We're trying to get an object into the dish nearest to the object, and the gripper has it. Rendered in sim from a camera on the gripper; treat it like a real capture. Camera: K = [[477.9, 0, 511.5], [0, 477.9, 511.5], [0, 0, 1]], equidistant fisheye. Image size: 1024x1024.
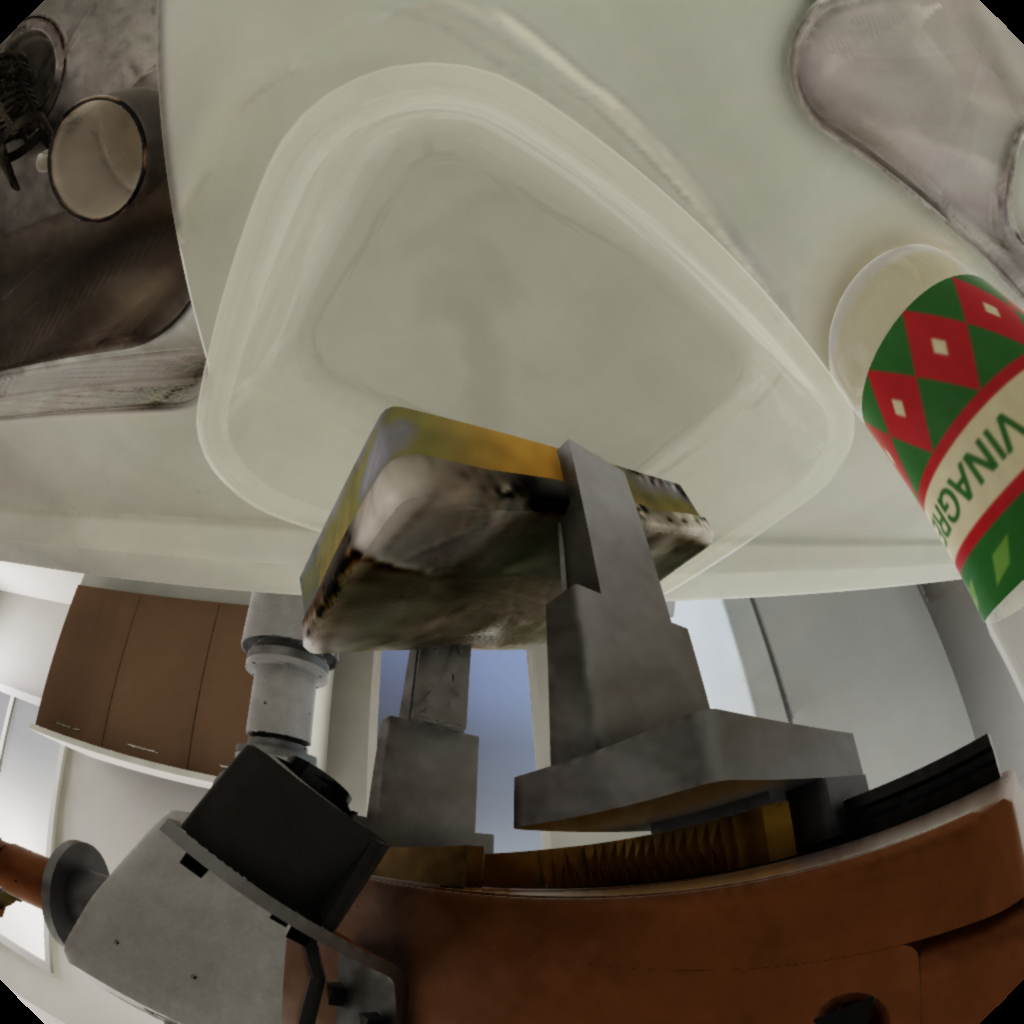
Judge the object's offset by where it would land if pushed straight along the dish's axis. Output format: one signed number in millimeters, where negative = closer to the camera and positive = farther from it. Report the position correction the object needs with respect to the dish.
-9.7
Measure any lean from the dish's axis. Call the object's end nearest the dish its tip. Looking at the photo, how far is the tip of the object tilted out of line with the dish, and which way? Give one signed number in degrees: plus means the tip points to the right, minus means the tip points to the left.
-13°
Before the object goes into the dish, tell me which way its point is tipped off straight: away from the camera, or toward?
Toward
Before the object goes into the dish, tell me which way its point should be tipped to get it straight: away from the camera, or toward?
Away
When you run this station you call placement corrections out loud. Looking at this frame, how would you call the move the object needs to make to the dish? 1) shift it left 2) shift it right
2
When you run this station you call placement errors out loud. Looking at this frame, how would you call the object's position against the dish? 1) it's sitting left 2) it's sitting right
1
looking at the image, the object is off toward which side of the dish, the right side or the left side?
the left side
